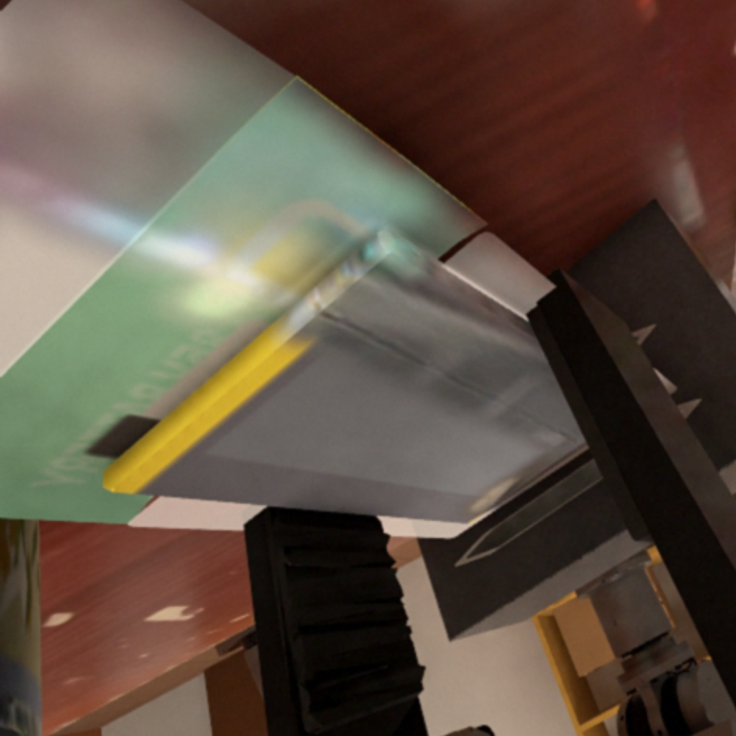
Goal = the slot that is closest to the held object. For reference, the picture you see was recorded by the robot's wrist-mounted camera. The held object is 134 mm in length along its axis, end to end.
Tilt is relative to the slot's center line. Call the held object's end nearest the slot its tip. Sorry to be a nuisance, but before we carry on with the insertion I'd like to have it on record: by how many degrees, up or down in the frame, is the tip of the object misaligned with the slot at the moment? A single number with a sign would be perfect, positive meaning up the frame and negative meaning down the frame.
-5°

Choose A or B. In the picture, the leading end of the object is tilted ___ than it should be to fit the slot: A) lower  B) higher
A

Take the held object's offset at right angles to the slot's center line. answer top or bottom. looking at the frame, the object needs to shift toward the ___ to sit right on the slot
bottom
